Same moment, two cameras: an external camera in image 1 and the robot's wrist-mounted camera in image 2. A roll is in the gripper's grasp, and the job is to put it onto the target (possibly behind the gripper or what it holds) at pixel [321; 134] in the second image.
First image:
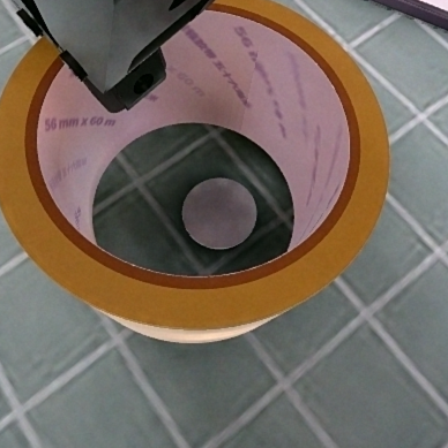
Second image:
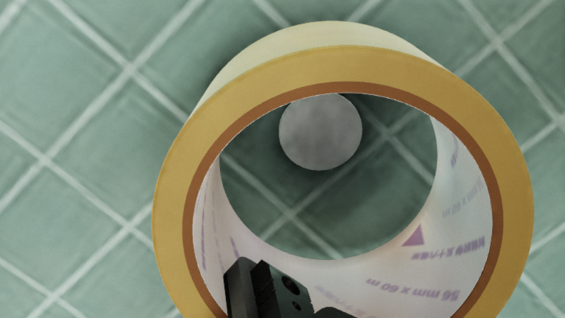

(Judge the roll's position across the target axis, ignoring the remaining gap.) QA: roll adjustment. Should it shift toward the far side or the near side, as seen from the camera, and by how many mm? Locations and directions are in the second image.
Near side, 9 mm

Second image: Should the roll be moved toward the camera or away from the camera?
toward the camera

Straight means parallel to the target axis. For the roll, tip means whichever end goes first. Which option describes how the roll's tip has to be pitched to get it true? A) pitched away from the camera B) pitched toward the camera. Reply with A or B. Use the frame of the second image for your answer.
B

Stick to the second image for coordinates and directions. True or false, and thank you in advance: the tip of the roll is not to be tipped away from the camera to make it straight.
True
